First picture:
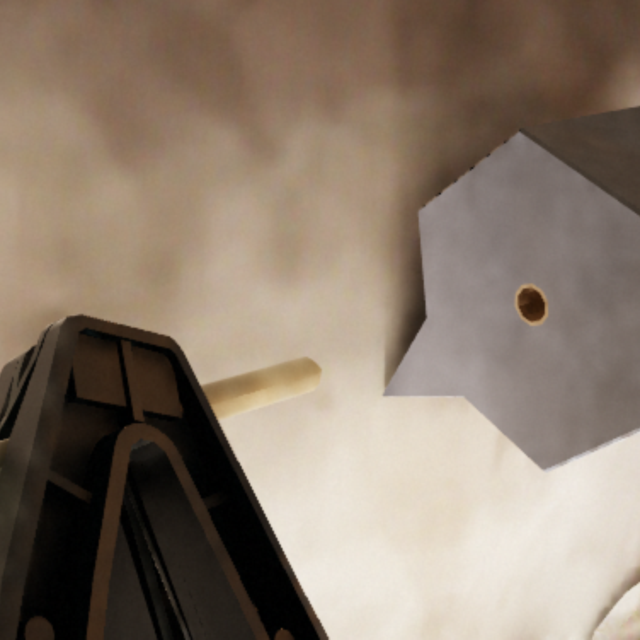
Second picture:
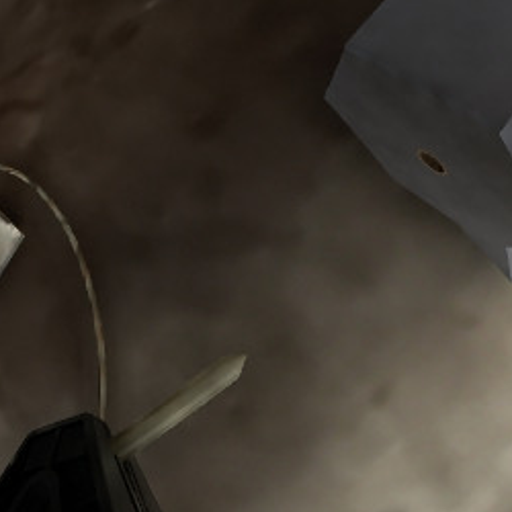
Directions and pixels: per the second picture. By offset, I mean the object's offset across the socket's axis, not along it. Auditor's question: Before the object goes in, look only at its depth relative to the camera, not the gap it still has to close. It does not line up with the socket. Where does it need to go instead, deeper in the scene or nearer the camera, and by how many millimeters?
Deeper in the scene, 3 mm

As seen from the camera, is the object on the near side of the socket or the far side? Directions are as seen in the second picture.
near

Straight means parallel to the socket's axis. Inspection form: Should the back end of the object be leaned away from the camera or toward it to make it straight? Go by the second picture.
The back end should be leaned 11.2° away from the camera.

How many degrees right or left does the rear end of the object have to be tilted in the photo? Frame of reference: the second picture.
9.8° right.

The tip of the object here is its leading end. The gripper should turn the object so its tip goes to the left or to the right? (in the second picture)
So the tip goes to the left.

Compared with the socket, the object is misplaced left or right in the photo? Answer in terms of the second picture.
Left

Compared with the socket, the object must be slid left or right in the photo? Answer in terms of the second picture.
Right
